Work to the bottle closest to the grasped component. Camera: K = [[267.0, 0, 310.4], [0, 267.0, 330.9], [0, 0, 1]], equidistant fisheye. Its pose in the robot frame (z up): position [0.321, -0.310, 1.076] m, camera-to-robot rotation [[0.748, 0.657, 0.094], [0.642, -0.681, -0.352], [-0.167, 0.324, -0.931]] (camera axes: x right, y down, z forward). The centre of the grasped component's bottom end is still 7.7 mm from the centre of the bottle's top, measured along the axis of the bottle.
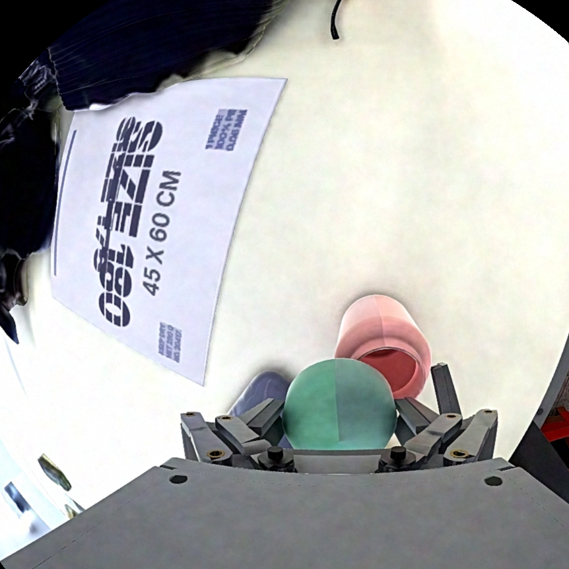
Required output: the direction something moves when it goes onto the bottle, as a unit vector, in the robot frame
[0.00, 0.00, -1.00]
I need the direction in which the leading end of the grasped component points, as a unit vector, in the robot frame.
[-0.05, -0.06, -1.00]
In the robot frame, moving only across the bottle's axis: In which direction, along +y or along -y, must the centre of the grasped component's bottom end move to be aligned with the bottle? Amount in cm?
3.21 cm +y
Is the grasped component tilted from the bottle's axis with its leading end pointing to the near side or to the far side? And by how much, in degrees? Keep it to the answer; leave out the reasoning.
0°
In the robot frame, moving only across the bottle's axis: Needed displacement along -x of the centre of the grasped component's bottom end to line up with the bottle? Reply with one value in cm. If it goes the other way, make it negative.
-1.38
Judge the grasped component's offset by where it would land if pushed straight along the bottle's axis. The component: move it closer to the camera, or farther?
Closer
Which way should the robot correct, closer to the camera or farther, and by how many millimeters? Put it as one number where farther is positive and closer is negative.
-12.3 mm
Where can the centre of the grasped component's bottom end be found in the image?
(339, 402)
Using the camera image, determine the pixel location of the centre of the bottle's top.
(386, 381)
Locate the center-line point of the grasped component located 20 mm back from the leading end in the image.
(339, 420)
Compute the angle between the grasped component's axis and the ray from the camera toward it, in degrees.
34
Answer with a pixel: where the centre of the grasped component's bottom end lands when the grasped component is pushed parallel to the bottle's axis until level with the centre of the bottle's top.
(340, 396)
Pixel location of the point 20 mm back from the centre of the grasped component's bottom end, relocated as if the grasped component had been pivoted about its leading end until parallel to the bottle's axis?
(337, 420)
